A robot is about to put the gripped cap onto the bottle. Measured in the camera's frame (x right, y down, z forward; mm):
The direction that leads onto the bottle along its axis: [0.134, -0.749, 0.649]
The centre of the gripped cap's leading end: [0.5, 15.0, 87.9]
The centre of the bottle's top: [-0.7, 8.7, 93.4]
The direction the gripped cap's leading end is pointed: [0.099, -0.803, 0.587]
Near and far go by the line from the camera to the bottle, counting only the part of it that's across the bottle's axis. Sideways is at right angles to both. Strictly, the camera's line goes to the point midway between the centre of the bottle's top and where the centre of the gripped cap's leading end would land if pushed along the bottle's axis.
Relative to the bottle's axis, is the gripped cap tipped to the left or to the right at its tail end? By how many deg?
right, 2 degrees
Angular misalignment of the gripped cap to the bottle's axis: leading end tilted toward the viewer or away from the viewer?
toward
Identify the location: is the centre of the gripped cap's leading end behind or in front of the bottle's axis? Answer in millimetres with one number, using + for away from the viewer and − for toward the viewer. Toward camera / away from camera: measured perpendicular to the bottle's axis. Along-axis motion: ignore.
-0.3
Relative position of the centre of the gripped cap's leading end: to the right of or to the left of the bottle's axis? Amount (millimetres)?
right, 2.3 mm
